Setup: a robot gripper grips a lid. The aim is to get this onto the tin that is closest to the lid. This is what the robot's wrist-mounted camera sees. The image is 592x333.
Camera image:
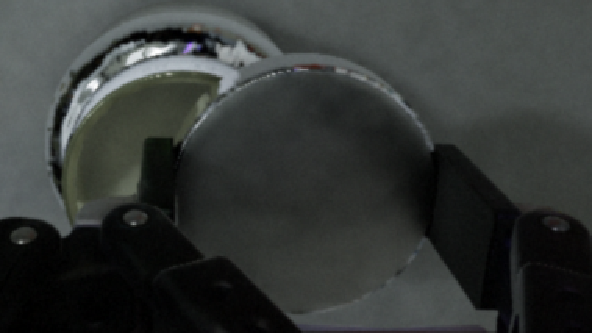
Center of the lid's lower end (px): (296, 176)
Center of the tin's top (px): (182, 188)
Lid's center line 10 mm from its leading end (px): (303, 194)
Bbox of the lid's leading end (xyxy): [169, 52, 423, 288]
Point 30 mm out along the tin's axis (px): (181, 248)
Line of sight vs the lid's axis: 26 degrees
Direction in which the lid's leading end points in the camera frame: [-0.02, -0.28, 0.96]
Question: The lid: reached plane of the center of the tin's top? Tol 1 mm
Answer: Yes
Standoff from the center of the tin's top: 1 mm
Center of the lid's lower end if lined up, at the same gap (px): (182, 190)
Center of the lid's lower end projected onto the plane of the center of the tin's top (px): (296, 175)
